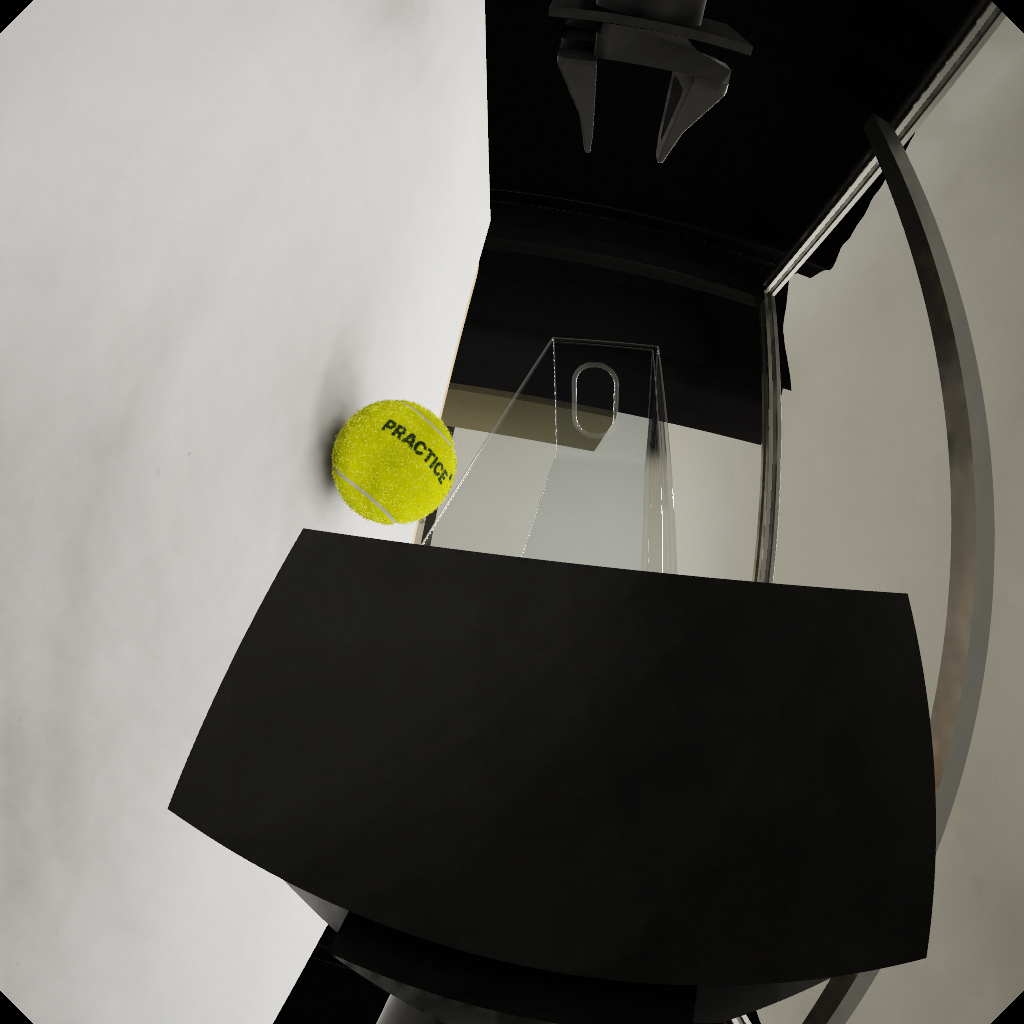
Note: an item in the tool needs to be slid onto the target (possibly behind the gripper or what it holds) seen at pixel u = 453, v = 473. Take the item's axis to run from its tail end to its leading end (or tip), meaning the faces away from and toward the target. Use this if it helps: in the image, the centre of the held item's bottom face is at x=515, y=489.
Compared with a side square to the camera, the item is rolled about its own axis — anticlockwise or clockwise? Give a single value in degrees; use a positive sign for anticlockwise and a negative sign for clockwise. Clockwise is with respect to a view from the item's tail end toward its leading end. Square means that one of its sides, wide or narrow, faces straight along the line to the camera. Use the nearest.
33

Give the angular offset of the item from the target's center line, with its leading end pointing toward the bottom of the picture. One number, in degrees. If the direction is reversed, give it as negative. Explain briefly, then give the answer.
Leading end at x=515, y=489
50 mm back along its center line: x=611, y=496
If it were straight, that would be at x=608, y=506
The difference has a component of 9.4 px toward the top of the picture
At about 1.95 px/mm, that's 9.4 / 1.95 = 4.8 mm
Its tail end leans asin(4.8 / 50) = 6° that way, so its leading end points toward the bottom of the picture
=> 6

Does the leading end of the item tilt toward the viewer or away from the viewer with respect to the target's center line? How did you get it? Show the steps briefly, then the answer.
If it were straight, the item would be seen about 89° from end-on
It's seen about 77° from end-on
Its tail end leans 89 - 77 = 12° toward the viewer, so its leading end points away from the viewer
=> Away

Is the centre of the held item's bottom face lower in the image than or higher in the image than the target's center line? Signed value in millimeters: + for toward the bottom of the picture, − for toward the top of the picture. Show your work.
Leading end at x=515, y=489, target at x=453, y=473
Gap along the axis ≈ 33.0 mm
Pushed straight on, it lands at x=453, y=478
Its miss has a component of 4.8 px toward the bottom of the picture
Scale that way ≈ 1.92 px/mm
Offset = 4.8 / 1.92 = 2.5 mm
=> 2.5

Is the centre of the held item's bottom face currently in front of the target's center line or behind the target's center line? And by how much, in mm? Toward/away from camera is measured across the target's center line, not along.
Hard to tell from this view: probably between 1.0 mm in front and 15.0 mm behind. A closer look or another angle would help.
